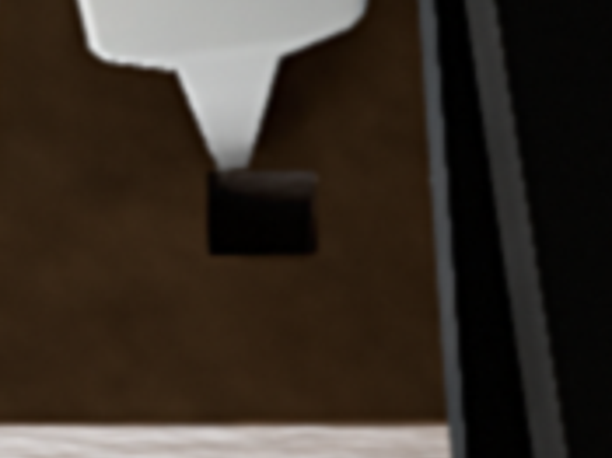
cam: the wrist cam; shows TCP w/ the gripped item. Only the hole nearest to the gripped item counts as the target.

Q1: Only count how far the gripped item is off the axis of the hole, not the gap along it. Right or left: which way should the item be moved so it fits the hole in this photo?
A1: right
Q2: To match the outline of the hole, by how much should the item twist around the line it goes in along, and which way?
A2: Clockwise, 7°.
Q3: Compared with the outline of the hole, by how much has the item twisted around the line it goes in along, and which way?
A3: Anticlockwise, 7°.
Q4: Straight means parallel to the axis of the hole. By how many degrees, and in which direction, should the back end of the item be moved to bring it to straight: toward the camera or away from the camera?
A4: 5°, away from the camera
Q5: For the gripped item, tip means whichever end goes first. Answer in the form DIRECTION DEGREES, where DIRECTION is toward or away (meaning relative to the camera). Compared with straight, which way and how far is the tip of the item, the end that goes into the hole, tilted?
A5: away 5
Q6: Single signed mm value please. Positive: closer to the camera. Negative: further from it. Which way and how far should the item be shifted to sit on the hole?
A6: 4.4
